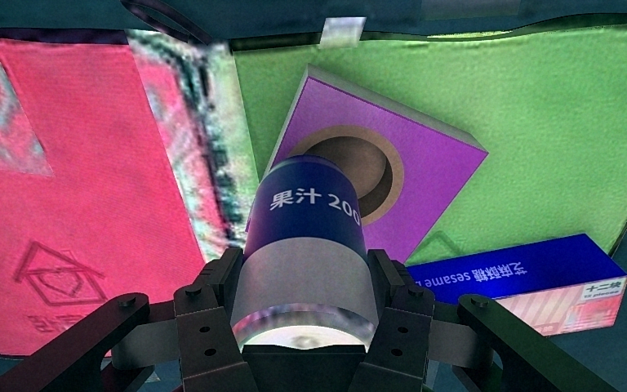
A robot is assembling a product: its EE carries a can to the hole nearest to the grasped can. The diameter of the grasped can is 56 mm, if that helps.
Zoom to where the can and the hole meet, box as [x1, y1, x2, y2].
[120, 22, 490, 392]
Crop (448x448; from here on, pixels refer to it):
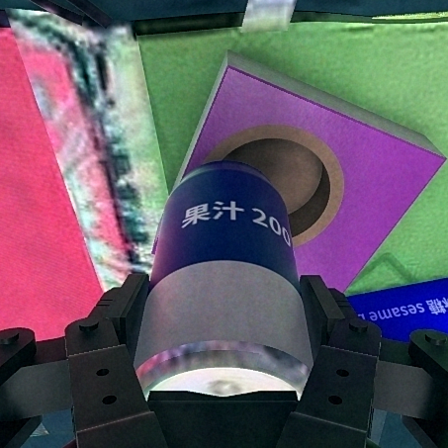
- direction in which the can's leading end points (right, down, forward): [-0.01, -0.61, 0.79]
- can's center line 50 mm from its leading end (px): (224, 283)
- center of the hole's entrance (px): (269, 194)
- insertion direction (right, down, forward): [-0.01, -0.55, 0.83]
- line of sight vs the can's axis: 37 degrees
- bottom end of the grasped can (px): (225, 204)
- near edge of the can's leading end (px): (220, 160)
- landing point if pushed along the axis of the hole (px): (225, 198)
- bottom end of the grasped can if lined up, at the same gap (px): (270, 200)
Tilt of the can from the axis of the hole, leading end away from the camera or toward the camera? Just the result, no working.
toward
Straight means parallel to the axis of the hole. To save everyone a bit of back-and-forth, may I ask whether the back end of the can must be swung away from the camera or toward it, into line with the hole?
Toward
